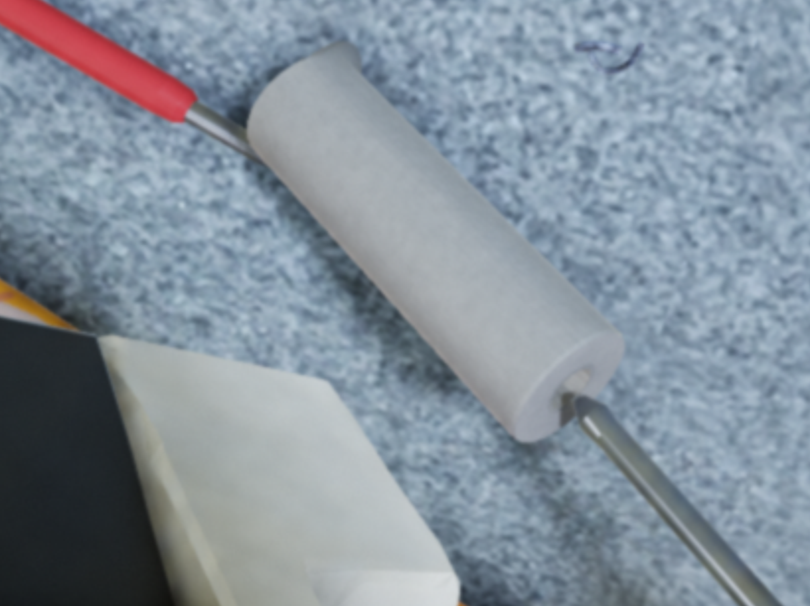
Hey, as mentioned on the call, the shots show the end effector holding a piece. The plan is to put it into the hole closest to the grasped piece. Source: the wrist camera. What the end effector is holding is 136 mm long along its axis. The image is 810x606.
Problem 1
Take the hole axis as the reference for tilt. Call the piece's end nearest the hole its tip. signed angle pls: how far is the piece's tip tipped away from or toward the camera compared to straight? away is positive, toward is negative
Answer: +5°
